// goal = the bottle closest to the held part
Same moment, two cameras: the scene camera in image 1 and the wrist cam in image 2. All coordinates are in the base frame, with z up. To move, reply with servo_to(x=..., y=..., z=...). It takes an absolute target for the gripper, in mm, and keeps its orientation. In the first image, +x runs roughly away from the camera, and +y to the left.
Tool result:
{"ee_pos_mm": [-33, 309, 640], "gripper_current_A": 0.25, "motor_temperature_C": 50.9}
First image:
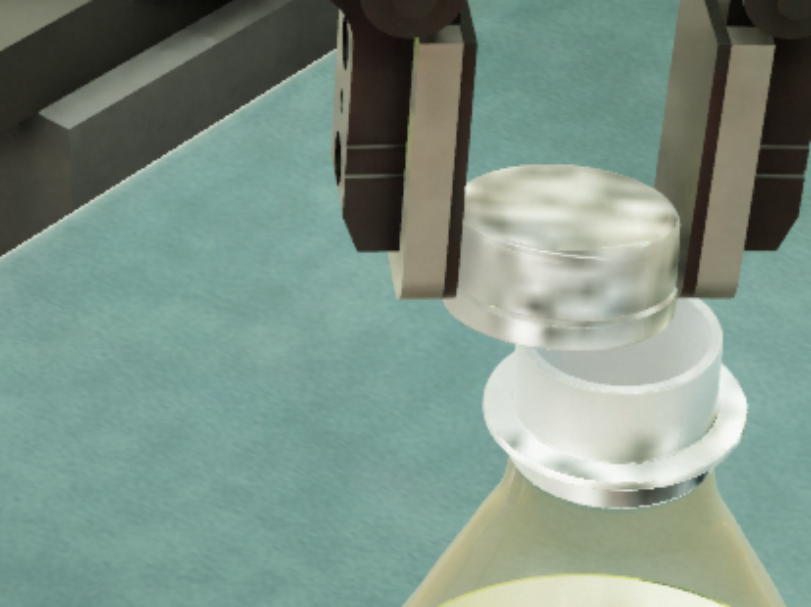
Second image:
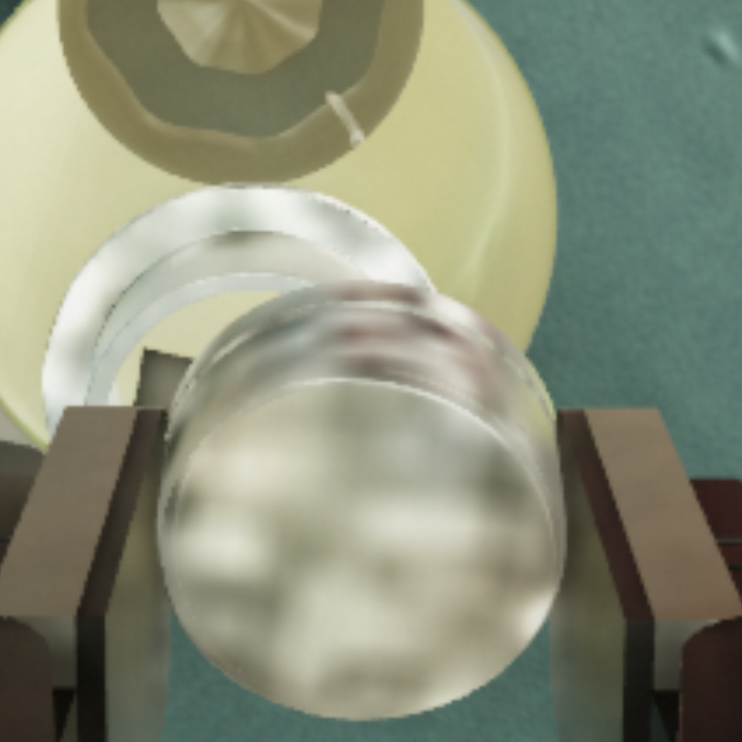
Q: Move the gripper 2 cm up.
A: servo_to(x=-33, y=309, z=660)

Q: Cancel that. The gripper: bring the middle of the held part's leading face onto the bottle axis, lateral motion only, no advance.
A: servo_to(x=-32, y=301, z=640)
